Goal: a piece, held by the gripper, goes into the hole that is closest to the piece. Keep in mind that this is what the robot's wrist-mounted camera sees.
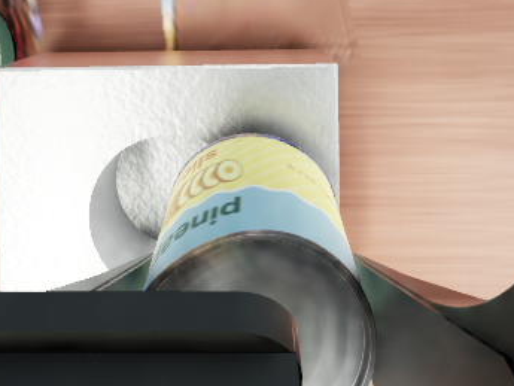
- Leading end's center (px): (252,212)
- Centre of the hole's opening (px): (169,216)
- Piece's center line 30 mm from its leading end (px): (251,273)
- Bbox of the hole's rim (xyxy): [88, 135, 251, 298]
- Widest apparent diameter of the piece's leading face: 168 px
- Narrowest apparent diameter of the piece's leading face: 154 px
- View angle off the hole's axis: 30°
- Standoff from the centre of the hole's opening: 5 mm
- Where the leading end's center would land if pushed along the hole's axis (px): (252,205)
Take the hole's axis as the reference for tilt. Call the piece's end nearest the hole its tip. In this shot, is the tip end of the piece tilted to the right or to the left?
It's tilted to the left.
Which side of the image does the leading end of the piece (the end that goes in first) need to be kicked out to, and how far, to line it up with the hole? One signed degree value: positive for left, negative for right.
-2°
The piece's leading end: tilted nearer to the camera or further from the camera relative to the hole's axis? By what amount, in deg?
Nearer, 7°
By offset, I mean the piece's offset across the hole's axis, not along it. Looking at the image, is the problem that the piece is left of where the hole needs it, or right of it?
It's right of it.
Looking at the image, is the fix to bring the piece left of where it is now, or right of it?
The fix is to bring it left.
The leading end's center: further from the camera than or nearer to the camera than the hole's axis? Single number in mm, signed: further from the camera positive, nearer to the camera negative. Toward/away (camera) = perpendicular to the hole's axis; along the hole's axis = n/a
-12
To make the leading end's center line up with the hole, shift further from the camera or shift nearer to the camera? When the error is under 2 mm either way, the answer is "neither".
Further
